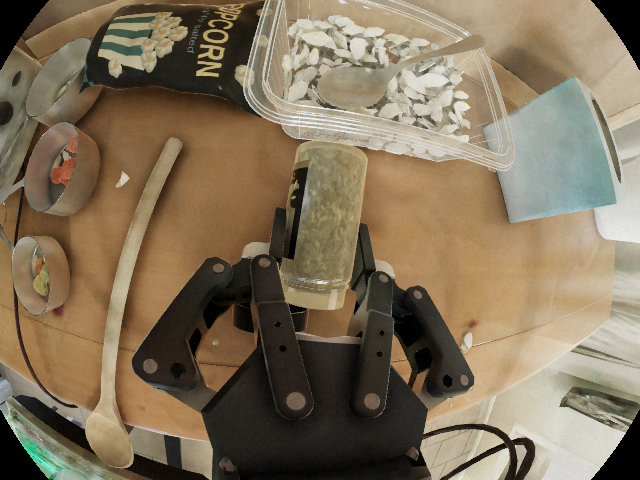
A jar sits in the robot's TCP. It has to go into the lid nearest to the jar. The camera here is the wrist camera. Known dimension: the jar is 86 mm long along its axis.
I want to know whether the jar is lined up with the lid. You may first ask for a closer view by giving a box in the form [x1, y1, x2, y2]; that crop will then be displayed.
[160, 120, 400, 360]
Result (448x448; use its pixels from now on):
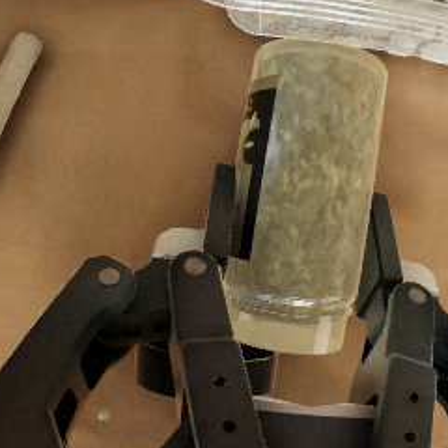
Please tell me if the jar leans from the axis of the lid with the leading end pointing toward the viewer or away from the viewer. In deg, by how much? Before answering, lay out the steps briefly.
If it were straight, the jar would be seen about 81° from end-on
It's seen about 77° from end-on
Its back end leans 81 - 77 = 4° toward the viewer, so its leading end points away from the viewer
Final answer: away, 4°
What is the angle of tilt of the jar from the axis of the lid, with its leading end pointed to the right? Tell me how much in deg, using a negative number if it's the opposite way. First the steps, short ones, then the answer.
Leading end at [280, 336]
50 mm back along its center line: [305, 173]
If it were straight, that would be at [300, 174]
The difference has a component of 3.9 px to the right
At about 3.26 px/mm, that's 3.9 / 3.26 = 1.2 mm
Its back end leans asin(1.2 / 50) = 1° that way, so its leading end points to the left
Final answer: -1
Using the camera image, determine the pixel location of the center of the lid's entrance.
[207, 343]
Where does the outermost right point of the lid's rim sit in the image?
[274, 352]
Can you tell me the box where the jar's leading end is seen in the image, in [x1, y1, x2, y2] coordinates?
[219, 320, 342, 354]
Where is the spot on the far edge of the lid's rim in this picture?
[213, 333]
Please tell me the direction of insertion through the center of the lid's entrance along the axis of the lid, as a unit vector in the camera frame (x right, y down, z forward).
[-0.12, 0.99, -0.09]
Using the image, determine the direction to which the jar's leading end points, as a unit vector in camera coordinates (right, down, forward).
[-0.15, 0.99, -0.02]
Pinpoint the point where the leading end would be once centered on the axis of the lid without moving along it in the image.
[209, 325]
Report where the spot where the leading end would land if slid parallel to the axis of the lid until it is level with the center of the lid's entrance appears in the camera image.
[278, 354]
